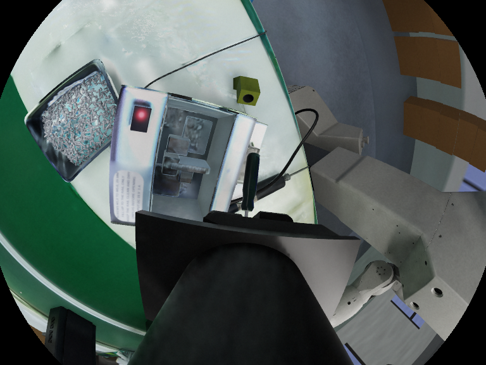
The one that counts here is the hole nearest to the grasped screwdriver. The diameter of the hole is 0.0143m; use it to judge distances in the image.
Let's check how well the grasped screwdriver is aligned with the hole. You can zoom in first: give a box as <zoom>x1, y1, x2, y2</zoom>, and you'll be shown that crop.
<zoom>180, 40, 340, 200</zoom>
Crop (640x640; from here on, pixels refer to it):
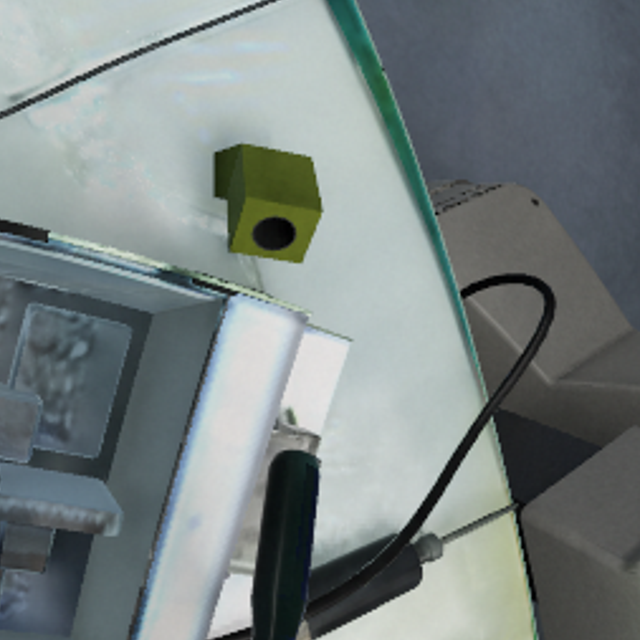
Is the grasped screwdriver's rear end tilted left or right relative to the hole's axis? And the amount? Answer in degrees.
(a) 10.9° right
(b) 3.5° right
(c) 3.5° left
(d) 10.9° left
d
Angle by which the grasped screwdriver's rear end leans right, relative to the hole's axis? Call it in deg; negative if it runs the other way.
-10.9
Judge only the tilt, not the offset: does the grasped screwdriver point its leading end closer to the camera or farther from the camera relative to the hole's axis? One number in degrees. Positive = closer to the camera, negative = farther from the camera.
7.6
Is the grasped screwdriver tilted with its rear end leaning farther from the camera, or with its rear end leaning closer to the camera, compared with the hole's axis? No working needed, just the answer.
Farther
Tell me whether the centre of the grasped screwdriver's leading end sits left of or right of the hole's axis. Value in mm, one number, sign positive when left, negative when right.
0
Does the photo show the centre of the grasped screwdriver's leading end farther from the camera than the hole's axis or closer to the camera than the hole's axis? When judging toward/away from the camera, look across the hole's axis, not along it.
Closer
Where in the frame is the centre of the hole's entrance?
[274, 233]
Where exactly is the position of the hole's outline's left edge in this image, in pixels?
[253, 236]
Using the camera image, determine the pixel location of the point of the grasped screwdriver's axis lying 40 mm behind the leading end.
[278, 602]
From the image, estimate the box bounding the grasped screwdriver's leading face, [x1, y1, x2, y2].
[273, 444, 318, 464]
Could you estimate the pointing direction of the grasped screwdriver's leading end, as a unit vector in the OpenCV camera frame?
[0.13, -0.95, 0.29]
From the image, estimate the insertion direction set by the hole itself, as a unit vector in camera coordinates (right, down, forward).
[-0.05, -0.90, 0.43]
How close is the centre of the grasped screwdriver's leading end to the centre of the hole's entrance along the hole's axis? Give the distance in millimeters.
99 mm
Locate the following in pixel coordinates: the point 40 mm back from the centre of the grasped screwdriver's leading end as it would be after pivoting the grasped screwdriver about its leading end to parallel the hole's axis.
[308, 595]
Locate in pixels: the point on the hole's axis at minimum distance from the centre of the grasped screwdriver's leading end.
[298, 461]
